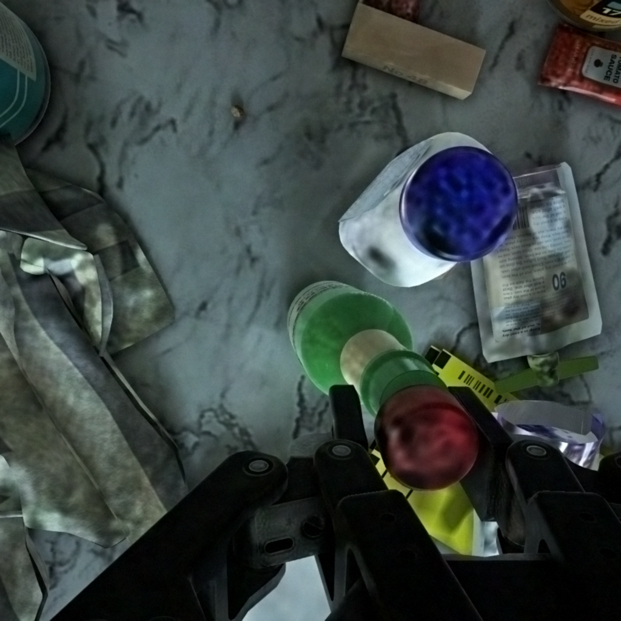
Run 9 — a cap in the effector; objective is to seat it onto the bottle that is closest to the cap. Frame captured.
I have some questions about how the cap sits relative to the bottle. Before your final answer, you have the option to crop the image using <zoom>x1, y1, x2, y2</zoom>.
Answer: <zoom>330, 330, 510, 510</zoom>
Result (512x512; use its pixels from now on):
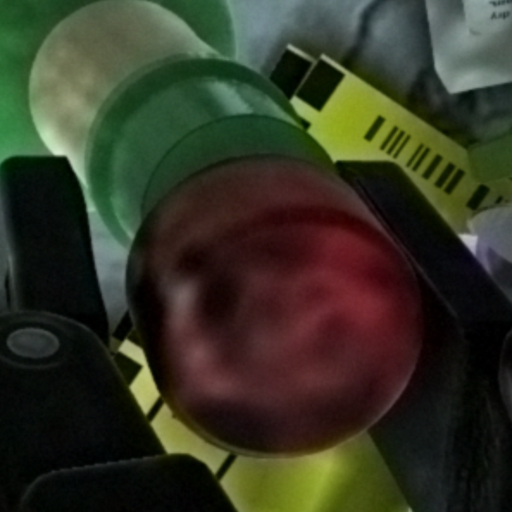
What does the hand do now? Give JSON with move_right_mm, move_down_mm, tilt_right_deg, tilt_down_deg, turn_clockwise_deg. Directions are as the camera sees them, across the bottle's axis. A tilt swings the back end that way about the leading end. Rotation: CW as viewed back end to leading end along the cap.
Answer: {"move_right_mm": 2.2, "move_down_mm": -1.8, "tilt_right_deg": -1, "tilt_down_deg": -8, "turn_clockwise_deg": 0}
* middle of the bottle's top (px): (245,217)
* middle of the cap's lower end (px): (253,273)
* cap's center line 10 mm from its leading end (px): (283,326)
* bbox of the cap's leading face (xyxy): [125, 152, 379, 389]
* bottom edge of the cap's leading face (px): (245,389)
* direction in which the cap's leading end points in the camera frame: [-0.08, -0.26, 0.96]
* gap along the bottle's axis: 11.4 mm
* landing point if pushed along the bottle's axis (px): (223,235)
